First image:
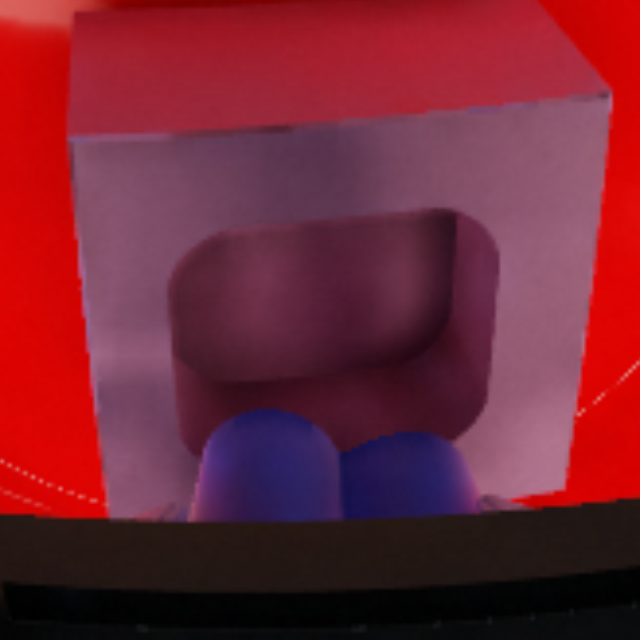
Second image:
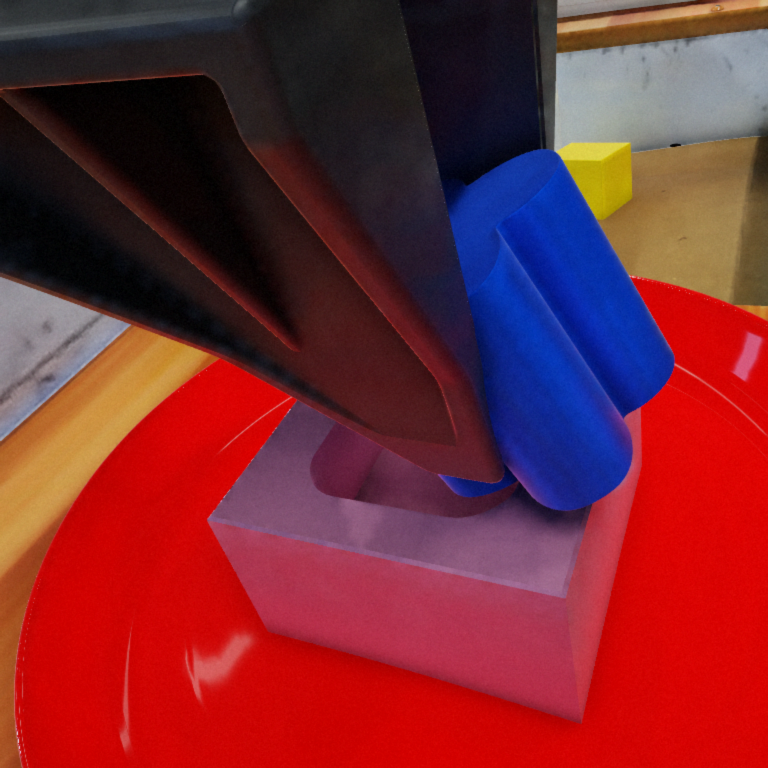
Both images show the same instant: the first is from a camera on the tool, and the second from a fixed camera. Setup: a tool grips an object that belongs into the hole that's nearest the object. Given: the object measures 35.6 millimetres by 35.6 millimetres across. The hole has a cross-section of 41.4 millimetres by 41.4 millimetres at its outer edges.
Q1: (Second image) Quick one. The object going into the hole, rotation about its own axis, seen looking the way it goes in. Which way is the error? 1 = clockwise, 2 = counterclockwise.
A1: 1

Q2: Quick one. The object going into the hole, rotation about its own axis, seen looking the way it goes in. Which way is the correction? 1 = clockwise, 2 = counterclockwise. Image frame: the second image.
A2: 2

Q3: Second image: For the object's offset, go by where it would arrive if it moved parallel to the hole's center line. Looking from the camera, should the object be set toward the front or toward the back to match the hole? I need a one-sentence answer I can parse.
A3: It should be set toward the back.

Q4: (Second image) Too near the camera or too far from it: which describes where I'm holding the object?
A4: Too near the camera.

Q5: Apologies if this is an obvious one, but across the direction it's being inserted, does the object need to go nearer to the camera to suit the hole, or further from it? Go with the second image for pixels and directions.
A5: further

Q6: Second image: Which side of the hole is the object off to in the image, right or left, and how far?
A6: Right, 22 mm

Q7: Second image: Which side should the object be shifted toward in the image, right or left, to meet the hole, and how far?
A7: Left, 22 mm

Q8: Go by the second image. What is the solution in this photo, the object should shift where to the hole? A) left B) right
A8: A

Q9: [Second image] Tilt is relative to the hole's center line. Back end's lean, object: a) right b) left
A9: b

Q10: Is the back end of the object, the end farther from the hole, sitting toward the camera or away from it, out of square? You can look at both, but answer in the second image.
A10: Away from it

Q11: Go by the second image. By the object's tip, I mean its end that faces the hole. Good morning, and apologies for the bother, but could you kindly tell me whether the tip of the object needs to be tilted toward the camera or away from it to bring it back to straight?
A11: Away
